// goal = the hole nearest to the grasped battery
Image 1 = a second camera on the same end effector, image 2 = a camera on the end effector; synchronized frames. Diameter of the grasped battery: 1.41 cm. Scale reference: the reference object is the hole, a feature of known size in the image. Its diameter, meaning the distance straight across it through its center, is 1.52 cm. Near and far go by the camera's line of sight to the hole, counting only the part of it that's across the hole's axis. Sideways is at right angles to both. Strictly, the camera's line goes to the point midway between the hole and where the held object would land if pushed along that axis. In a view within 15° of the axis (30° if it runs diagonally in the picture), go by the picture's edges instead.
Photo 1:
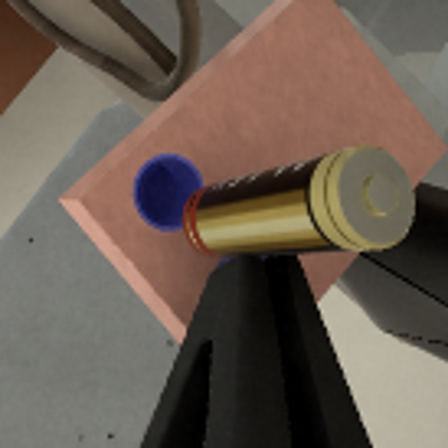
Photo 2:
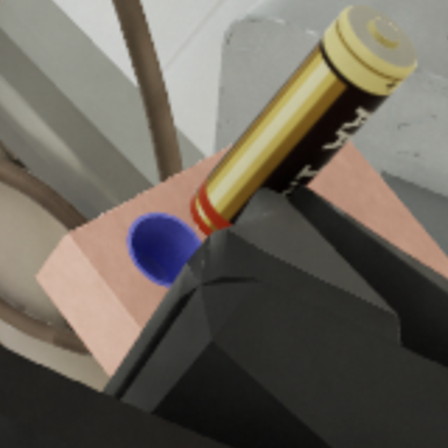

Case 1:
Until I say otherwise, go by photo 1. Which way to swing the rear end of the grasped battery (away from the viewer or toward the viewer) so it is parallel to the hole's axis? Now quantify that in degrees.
Toward, 2.8°
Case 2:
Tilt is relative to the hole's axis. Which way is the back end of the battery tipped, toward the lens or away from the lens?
Away from the lens
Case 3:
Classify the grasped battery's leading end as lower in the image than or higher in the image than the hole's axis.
Lower
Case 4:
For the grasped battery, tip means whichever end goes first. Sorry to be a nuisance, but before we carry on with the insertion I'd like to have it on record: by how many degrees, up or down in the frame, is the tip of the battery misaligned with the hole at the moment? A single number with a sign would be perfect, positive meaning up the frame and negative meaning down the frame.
-6.7°
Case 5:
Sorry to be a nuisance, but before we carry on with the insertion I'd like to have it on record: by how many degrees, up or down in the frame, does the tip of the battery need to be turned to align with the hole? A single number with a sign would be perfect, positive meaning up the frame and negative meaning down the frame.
+6.7°
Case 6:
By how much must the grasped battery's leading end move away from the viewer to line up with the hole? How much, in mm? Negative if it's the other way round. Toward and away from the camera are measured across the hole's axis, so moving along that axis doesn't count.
-1.1
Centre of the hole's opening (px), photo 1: (169, 192)
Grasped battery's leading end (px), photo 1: (213, 221)
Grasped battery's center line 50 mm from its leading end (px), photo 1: (383, 194)
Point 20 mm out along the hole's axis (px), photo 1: (205, 192)
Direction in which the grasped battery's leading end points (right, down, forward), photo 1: [-0.39, 0.28, 0.88]
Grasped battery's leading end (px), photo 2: (221, 220)
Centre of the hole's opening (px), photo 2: (166, 249)
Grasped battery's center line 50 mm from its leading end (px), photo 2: (387, 30)
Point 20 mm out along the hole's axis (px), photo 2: (212, 198)
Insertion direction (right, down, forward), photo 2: [-0.49, 0.58, 0.65]
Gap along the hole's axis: 22.0 mm
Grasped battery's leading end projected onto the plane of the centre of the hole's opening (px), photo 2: (170, 274)
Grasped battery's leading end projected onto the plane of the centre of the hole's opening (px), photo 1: (172, 217)
